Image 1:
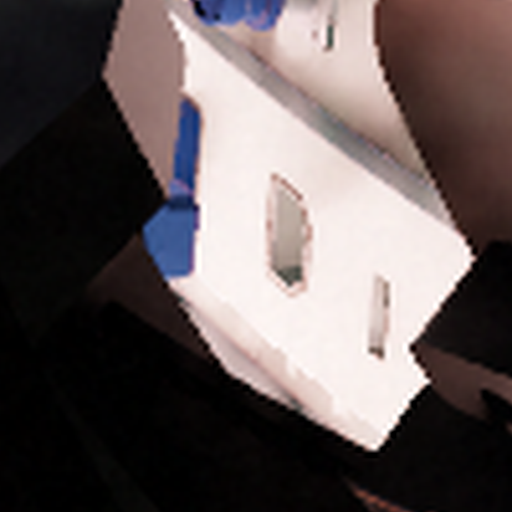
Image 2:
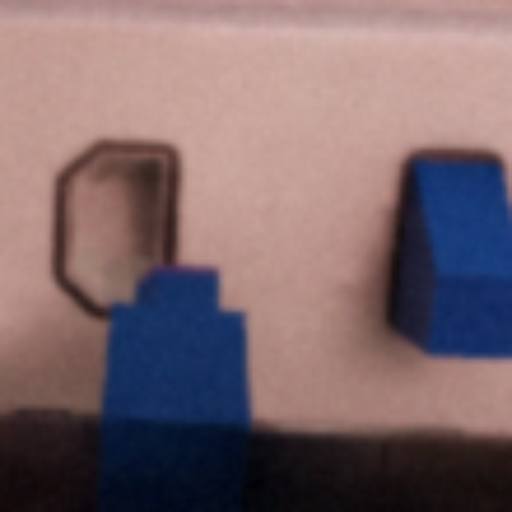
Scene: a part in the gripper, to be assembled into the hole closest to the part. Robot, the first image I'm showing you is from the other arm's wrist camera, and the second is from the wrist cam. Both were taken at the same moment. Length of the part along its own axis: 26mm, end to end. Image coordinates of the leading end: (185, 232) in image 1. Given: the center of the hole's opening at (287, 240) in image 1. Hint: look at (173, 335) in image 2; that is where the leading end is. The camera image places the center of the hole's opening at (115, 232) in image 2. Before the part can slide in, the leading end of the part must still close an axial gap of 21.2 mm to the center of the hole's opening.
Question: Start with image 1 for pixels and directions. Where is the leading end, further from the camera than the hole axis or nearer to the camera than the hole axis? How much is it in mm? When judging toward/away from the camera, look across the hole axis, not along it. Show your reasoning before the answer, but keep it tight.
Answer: Image 1: leading end at (185, 232), hole at (287, 240)
Image 2: leading end at (173, 335), hole at (115, 232)
Let g be the gap along the axis, d the offset away from image 1's camera, and s the offset downward in image 1
s ≈ -3.9 mm
In image 1 it looks 20.1 mm out along the axis: 0.81 g + 0.59 d + 0.01 s = 20.1
In image 2 it looks 6.3 mm across the axis (right is positive): 0.84 d - 0.55 s = 6.3
Solving: g = 21.3 mm, d = 4.9 mm
=> 4.9 mm further
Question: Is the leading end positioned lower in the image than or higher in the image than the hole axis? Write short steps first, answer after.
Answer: Leading end at (185, 232), hole at (287, 240)
Gap along the axis ≈ 21.2 mm
Pushed straight in, it lands at (268, 221)
Its miss has a component of 21.6 px toward the top of the picture
Scale that way ≈ 5.54 px/mm
Offset = 21.6 / 5.54 = 3.9 mm
=> Higher
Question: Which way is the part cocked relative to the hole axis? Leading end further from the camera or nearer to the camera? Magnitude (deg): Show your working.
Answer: If it were straight, the part would be seen about 58° from end-on
It's seen about 54° from end-on
Its tail end leans 58 - 54 = 4° nearer to the camera, so its leading end points further from the camera
=> 4° further
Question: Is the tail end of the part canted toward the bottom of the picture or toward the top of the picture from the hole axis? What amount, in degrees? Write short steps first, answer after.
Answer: Leading end at (185, 232)
10 mm back along its center line: (144, 233)
If it were straight, that would be at (142, 237)
The difference has a component of 4.0 px toward the top of the picture
At about 6.11 px/mm, that's 4.0 / 6.11 = 0.7 mm
Its tail end leans asin(0.7 / 10) = 4° that way, so its leading end points toward the bottom of the picture
=> 4° up
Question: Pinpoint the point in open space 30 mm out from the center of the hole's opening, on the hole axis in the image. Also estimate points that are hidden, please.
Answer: (166, 258)
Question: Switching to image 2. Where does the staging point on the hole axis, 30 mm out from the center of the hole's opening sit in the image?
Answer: (107, 374)
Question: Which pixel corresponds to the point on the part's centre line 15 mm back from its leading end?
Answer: (171, 434)
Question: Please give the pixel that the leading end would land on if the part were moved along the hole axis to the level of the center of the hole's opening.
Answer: (170, 239)
